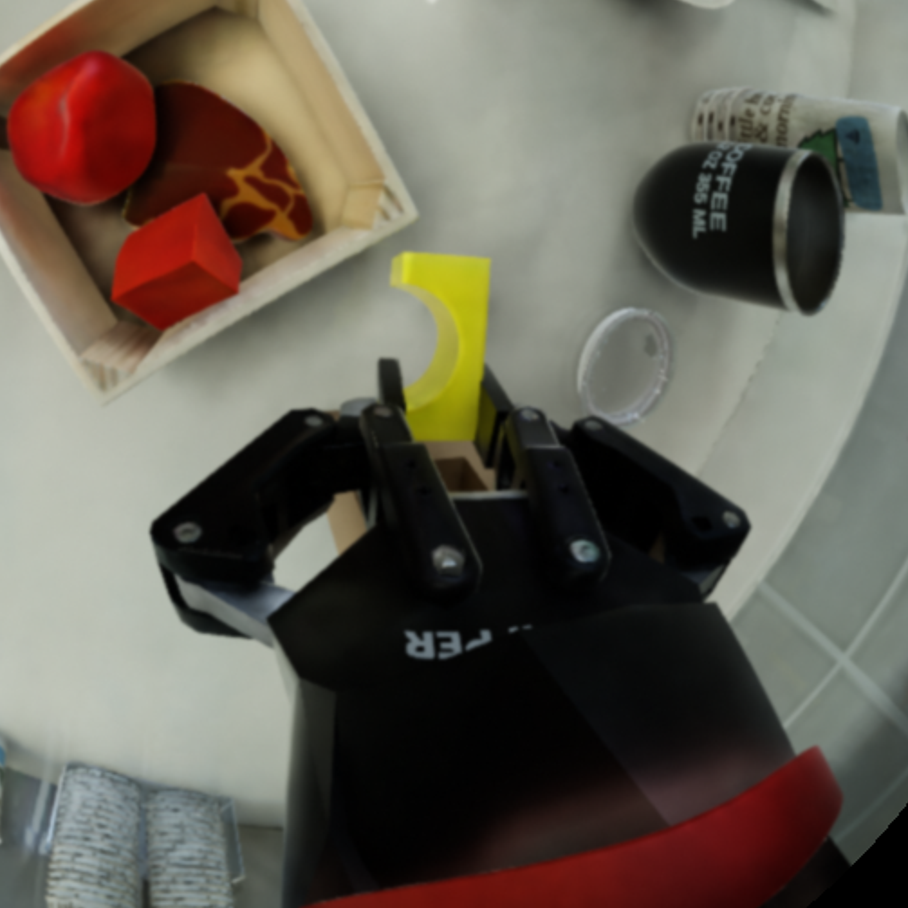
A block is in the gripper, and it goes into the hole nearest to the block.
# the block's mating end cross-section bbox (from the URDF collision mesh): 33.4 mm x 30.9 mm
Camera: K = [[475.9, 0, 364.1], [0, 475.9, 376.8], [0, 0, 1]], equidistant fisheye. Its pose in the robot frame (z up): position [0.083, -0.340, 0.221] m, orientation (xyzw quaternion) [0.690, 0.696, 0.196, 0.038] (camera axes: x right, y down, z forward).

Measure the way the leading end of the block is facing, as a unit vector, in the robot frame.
[0.98, -0.05, 0.17]
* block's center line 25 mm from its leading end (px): (435, 361)
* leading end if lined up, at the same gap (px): (452, 429)
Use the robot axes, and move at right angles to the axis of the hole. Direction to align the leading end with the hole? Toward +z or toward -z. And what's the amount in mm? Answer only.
1.2 mm +z
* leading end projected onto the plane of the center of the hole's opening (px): (423, 481)
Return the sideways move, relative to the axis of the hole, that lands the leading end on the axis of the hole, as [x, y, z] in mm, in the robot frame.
[0.0, 8.5, 1.2]
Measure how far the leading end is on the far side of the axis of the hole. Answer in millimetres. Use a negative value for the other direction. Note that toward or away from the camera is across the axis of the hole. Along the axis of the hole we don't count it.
-2.4
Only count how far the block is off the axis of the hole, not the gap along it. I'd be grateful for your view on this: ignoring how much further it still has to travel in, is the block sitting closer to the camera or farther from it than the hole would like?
closer
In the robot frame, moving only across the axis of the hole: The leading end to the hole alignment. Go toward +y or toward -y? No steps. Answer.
+y
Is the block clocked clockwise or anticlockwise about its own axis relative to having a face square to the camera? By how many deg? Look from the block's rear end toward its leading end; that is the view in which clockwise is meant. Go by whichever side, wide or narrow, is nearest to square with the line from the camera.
12.3 degrees anticlockwise
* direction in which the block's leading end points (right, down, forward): [-0.05, 0.99, 0.15]
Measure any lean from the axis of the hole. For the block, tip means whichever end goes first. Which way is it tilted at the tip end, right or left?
right
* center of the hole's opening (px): (445, 480)
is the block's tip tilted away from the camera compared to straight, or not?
no
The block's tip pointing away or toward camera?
toward
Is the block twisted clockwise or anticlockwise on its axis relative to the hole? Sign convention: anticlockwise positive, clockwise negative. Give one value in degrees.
-10.5
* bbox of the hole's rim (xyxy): [395, 457, 491, 509]
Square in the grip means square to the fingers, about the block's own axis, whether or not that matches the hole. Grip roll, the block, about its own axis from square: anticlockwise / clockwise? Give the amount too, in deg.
1.5 degrees anticlockwise
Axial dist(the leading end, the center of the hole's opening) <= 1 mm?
no
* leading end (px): (429, 429)
